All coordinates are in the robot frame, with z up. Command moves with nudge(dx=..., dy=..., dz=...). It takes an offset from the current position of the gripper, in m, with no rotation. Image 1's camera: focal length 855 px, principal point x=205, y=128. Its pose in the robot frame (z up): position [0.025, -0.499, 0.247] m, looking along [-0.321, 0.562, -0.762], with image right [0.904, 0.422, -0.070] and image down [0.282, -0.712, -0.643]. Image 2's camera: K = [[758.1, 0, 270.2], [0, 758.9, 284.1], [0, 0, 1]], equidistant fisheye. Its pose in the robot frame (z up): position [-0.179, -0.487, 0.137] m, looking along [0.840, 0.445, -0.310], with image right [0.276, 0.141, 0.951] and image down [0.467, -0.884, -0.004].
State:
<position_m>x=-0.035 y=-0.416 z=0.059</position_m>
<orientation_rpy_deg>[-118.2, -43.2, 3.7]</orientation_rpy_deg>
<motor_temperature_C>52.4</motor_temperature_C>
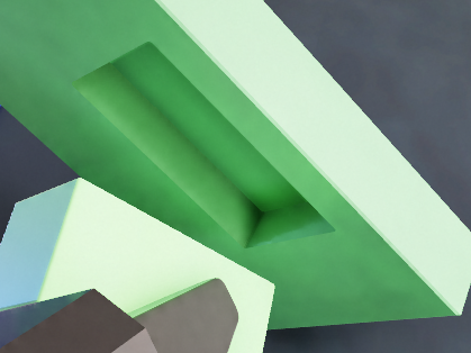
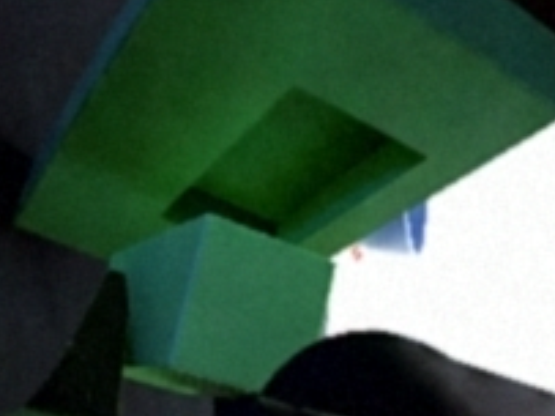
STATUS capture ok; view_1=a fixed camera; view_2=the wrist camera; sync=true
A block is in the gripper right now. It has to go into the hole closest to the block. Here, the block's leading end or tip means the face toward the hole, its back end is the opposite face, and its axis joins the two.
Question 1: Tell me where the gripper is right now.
x=-0.035 y=-0.416 z=0.059
